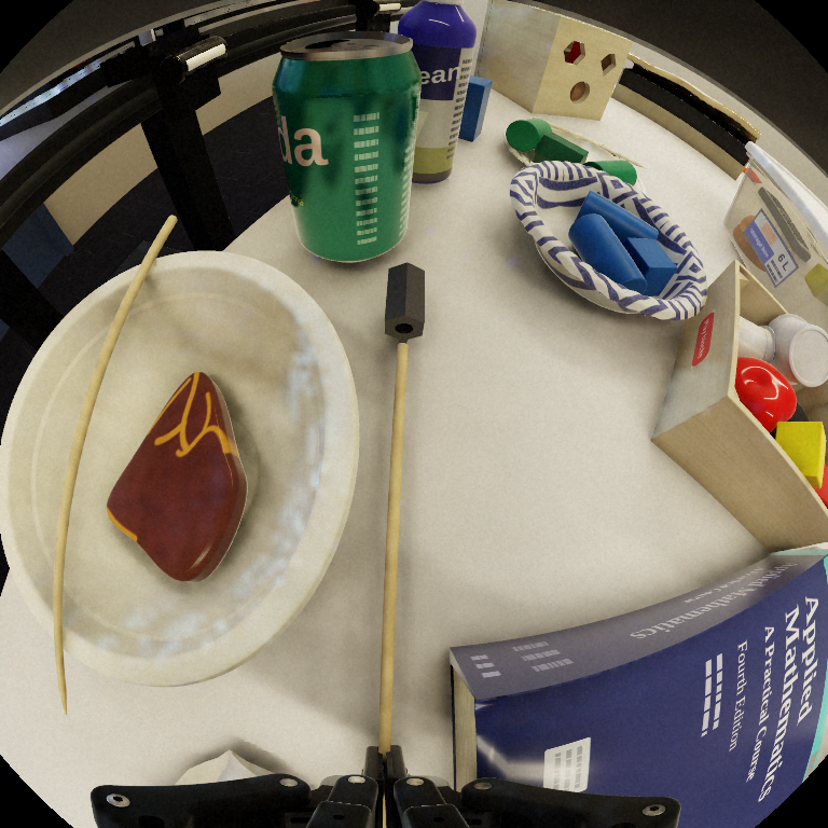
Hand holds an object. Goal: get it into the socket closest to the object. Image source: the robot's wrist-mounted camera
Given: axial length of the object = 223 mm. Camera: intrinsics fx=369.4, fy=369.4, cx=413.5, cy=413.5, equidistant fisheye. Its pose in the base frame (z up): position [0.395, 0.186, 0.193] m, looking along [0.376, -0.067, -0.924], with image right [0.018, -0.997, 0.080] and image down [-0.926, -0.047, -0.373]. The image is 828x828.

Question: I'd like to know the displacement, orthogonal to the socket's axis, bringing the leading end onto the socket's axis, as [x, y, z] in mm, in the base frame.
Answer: [0.0, -0.1, 3.5]

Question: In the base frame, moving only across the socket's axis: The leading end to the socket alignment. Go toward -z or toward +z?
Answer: +z

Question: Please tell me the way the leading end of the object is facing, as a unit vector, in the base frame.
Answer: [1.00, -0.02, 0.00]

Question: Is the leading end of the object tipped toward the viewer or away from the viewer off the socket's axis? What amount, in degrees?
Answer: 0°

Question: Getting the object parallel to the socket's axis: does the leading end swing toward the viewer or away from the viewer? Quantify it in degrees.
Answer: 0°

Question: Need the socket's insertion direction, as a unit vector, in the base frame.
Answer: [1.00, 0.00, 0.00]

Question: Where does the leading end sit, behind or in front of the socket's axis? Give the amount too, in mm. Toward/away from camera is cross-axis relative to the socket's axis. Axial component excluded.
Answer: 3 mm behind

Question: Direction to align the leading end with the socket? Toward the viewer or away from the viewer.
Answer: toward
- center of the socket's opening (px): (404, 328)
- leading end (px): (402, 345)
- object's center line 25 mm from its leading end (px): (399, 397)
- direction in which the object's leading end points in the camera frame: [0.04, -0.93, 0.37]
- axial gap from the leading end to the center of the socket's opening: 6 mm
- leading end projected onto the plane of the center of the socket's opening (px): (403, 333)
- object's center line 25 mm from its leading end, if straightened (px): (400, 397)
